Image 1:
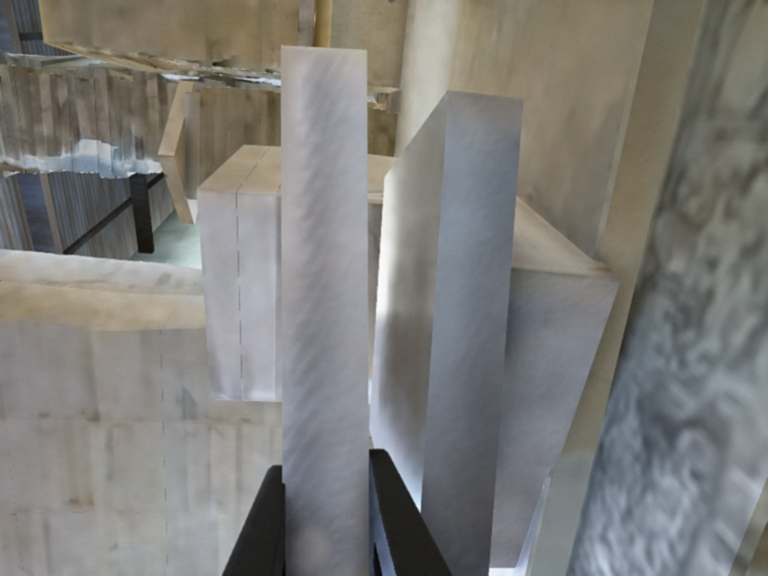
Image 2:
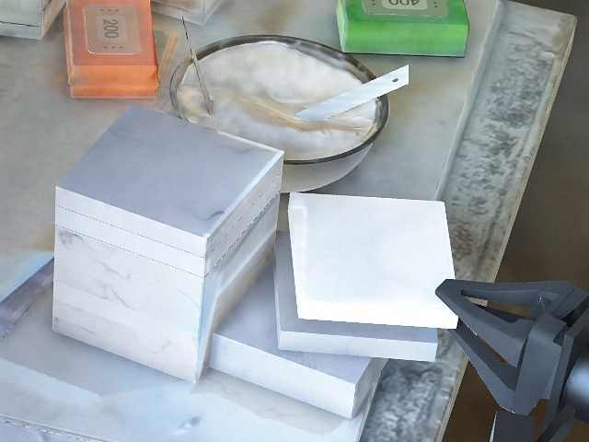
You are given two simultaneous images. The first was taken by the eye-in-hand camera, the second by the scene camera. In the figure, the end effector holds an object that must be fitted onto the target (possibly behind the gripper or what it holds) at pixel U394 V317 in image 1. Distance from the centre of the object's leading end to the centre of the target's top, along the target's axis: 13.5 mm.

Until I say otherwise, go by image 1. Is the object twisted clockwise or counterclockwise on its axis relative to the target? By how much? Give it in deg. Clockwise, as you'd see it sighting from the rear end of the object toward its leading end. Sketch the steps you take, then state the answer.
Across its leading end, its midline runs from (349, 128) to (350, 497)
Matched to the target, that would run from (349, 127) to (350, 495)
So it's rolled about 2° counterclockwise
So: 2 degrees counterclockwise
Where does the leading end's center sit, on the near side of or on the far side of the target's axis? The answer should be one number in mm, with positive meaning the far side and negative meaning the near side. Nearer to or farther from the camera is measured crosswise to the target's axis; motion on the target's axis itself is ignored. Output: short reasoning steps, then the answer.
Image 1: leading end at (350, 313), target at (394, 317)
Image 2: leading end at (370, 267), target at (354, 285)
Let g be the gap along the axis, d the offset away from image 1's camera, and s the offset downward in image 1
s ≈ -0.4 mm
In image 1 it looks 12.1 mm out along the axis: 0.99 g + 0.15 d = 12.1
In image 2 it looks 8.4 mm across the axis (right is positive): -0.98 d + 0.2 s = 8.4
Solving: g = 13.5 mm, d = -8.7 mm
So: -8.7
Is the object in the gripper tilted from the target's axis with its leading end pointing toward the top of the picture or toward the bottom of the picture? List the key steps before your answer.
Leading end at (350, 313)
10 mm back along its center line: (313, 313)
If it were straight, that would be at (313, 311)
The difference has a component of 2.4 px toward the bottom of the picture
At about 3.69 px/mm, that's 2.4 / 3.69 = 0.7 mm
Its rear end leans asin(0.7 / 10) = 4° that way, so its leading end points toward the top of the picture
So: Up
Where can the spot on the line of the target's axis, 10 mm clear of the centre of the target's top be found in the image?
(360, 315)
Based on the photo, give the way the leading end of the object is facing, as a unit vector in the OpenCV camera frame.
[0.99, 0.00, 0.13]
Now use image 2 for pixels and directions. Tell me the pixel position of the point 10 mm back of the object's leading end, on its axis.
(372, 256)
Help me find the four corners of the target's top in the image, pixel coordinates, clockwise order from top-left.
(273, 230), (427, 239), (438, 342), (275, 334)
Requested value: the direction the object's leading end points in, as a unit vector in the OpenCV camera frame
[-0.10, 0.75, 0.66]
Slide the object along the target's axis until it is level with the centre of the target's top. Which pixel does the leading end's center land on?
(367, 284)
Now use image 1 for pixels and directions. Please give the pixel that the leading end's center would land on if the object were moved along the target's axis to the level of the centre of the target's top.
(398, 316)
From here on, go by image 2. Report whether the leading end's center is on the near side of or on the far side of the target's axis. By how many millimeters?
2.1 mm to the far side
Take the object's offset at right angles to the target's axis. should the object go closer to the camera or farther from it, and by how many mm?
closer to the camera, 2.1 mm
